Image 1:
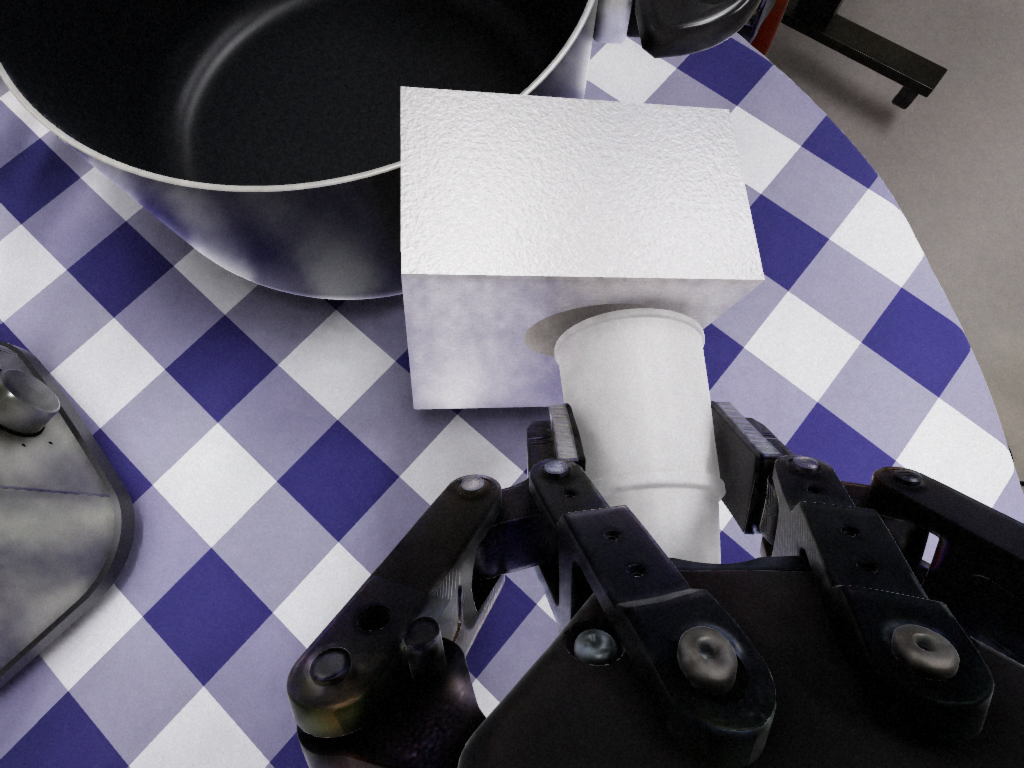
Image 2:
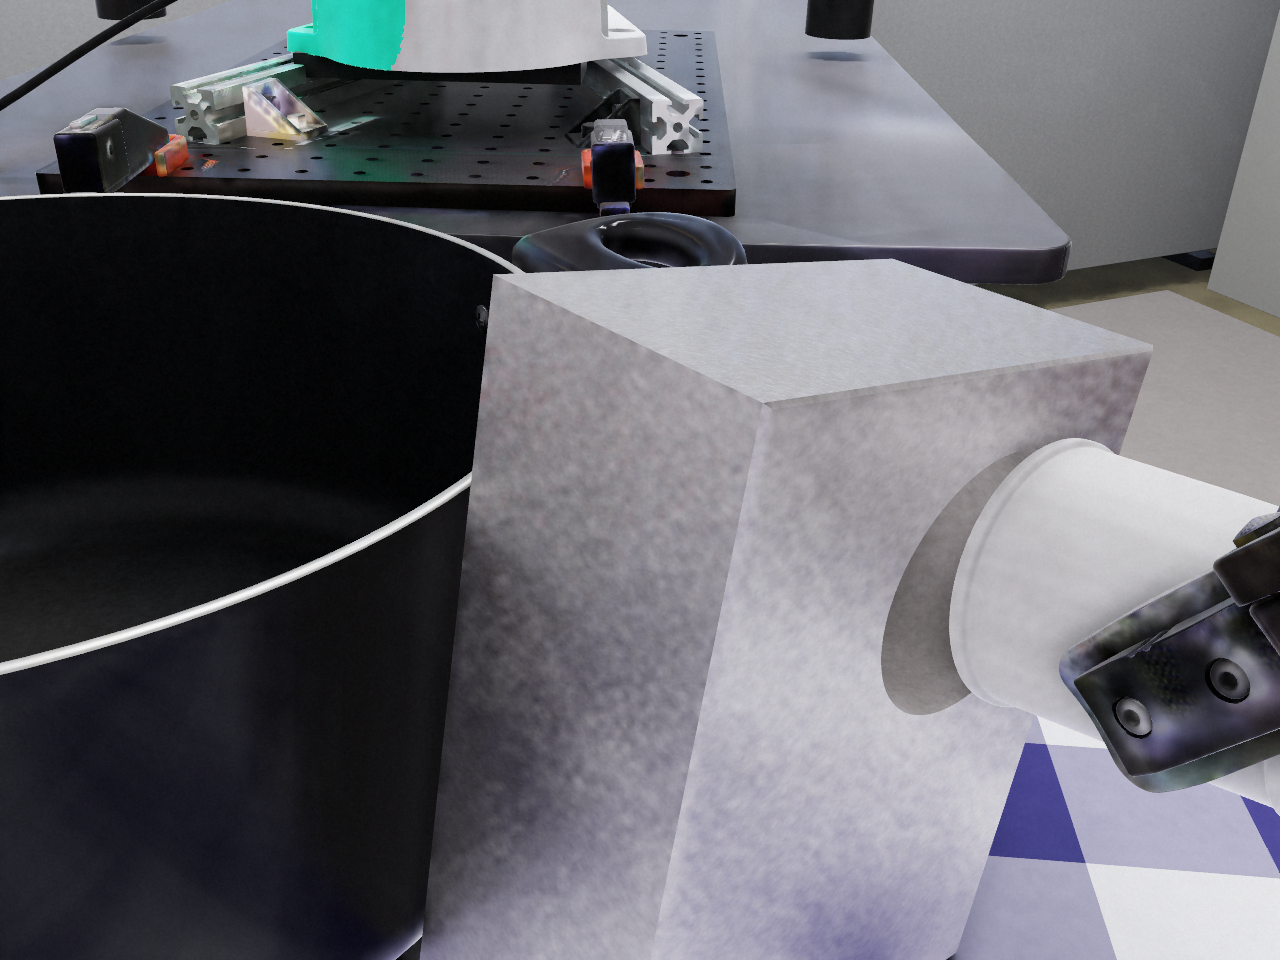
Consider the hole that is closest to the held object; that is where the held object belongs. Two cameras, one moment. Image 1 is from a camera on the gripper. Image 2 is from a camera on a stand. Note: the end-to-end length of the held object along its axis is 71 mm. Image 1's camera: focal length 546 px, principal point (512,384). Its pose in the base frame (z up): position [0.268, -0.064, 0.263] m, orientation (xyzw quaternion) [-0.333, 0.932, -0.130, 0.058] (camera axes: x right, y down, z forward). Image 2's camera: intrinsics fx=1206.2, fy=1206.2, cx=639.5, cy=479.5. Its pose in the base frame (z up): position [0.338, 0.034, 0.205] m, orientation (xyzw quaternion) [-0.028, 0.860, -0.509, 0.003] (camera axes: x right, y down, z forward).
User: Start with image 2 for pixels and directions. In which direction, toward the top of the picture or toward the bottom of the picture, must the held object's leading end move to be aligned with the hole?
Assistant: down
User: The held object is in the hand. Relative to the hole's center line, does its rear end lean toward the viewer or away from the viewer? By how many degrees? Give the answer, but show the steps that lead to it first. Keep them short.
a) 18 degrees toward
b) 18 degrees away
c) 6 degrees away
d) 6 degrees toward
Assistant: If it were straight, the held object would be seen about 66° from end-on
It's seen about 60° from end-on
Its rear end leans 66 - 60 = 6° toward the viewer, so its leading end points away from the viewer
Final answer: d
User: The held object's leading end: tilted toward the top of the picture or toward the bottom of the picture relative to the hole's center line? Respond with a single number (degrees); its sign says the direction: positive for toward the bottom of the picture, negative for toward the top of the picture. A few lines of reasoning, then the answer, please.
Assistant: Leading end at (1041,571)
10 mm back along its center line: (1097,592)
If it were straight, that would be at (1097,599)
The difference has a component of 6.7 px toward the top of the picture
At about 6.52 px/mm, that's 6.7 / 6.52 = 1.0 mm
Its rear end leans asin(1.0 / 10) = 6° that way, so its leading end points toward the bottom of the picture
Final answer: 6
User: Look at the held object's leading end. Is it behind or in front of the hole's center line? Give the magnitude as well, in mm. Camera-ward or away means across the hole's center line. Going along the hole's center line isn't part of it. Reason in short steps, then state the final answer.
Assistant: Image 2: leading end at (1041,571), hole at (981,585)
Image 1: leading end at (627,345), hole at (599,334)
Let g be the gap along the axis, d the offset away from image 2's camera, and s the offset downward in image 2
s ≈ -6.2 mm
In image 2 it looks 7.1 mm out along the axis: 0.9 g + 0.43 d + 0.01 s = 7.1
In image 1 it looks 8.4 mm across the axis (right is positive): 0.71 d - 0.7 s = 8.4
Solving: g = 5.2 mm, d = 5.7 mm
Final answer: behind, 5.7 mm
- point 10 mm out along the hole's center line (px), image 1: (602,363)
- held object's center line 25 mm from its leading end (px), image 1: (637,420)
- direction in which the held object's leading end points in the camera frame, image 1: [-0.02, -0.91, 0.42]
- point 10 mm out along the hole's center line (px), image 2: (1035,613)
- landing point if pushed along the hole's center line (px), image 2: (1013,558)
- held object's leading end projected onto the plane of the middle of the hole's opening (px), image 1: (625,330)
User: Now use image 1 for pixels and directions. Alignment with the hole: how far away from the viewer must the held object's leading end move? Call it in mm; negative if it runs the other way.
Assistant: 0.2
